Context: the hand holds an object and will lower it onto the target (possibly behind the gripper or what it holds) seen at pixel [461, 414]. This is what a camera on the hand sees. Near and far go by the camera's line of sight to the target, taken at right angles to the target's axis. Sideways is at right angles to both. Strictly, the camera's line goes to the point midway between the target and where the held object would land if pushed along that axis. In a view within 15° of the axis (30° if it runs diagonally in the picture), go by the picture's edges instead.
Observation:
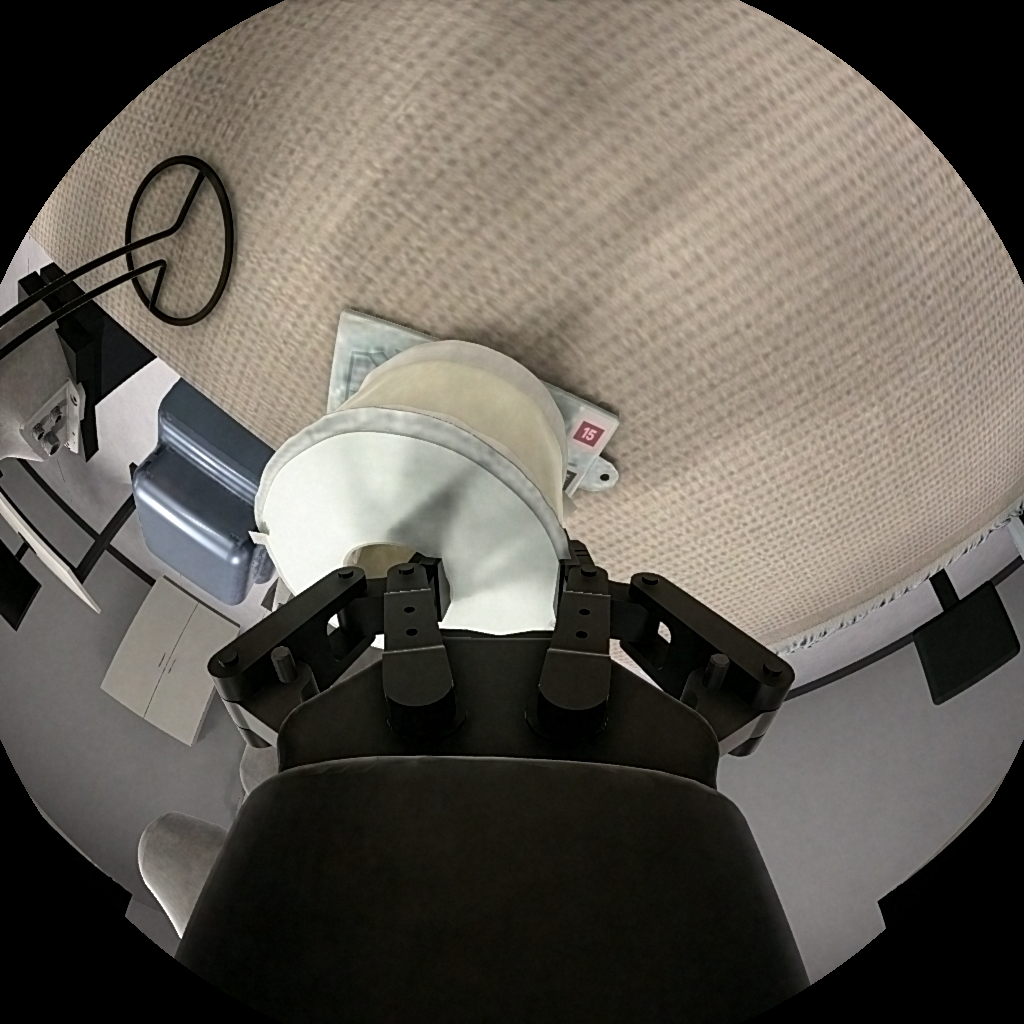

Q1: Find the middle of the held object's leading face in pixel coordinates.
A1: [448, 451]

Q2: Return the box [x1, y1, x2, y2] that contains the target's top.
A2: [325, 310, 625, 506]

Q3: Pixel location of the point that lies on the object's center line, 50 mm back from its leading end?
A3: [422, 502]

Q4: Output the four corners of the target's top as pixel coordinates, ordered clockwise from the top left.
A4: [338, 310], [625, 421], [564, 506], [325, 417]

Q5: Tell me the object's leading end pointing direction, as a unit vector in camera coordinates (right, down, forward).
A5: [0.11, -0.61, 0.79]

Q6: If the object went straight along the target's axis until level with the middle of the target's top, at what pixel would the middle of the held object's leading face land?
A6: [456, 430]

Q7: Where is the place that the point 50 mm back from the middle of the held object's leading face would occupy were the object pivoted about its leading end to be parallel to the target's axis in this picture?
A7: [423, 512]

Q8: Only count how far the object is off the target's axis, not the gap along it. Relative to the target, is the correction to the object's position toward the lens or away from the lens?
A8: Toward the lens

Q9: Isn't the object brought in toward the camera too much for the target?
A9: No

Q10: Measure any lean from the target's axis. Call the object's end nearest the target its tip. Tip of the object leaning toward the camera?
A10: No

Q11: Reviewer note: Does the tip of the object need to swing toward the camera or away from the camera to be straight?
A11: The tip needs to swing 7° toward the camera.

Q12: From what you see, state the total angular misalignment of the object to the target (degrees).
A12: 7°
